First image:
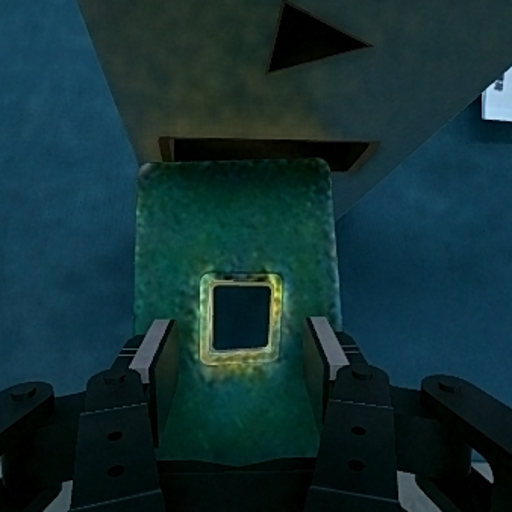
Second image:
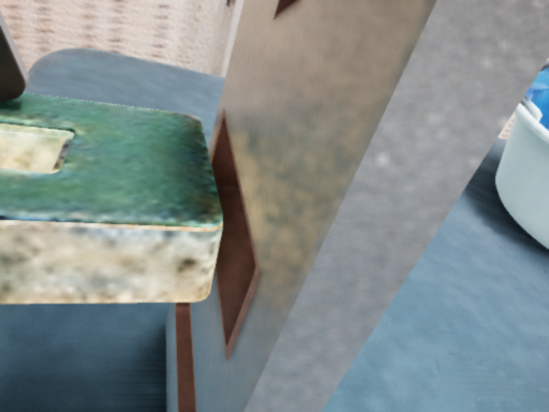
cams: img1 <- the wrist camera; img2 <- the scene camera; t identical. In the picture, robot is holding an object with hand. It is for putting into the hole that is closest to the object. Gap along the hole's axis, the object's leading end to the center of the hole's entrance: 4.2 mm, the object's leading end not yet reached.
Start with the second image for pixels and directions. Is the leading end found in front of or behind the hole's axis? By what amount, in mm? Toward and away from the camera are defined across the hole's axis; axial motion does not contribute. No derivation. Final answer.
behind, 11.2 mm
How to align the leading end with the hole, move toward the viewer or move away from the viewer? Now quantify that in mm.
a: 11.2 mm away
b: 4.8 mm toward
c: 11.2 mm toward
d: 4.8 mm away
c
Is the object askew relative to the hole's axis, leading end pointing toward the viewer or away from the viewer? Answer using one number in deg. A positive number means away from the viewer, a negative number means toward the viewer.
-1
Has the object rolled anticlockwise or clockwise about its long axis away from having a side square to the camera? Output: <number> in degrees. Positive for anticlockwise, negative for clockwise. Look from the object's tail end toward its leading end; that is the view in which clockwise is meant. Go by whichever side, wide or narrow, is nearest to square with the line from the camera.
-32
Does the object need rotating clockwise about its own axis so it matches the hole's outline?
yes
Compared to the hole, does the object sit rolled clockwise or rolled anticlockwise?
anticlockwise
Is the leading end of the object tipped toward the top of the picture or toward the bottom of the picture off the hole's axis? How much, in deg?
up, 3°
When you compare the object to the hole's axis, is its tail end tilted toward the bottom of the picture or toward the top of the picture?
down
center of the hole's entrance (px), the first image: (267, 157)
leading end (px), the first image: (235, 169)
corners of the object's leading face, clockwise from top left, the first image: (141, 160), (326, 155), (315, 177), (156, 181)
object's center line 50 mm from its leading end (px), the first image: (238, 300)
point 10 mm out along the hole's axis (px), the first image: (267, 181)
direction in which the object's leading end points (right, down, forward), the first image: [-0.03, -0.99, 0.16]
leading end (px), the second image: (206, 197)
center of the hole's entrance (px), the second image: (225, 216)
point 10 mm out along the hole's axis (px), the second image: (192, 212)
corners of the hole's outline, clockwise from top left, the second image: (223, 115), (256, 268), (226, 347), (206, 184)
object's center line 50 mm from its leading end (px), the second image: (36, 185)
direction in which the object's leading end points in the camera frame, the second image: [0.95, 0.07, 0.30]
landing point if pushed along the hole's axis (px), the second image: (219, 198)
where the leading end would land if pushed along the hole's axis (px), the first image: (235, 159)
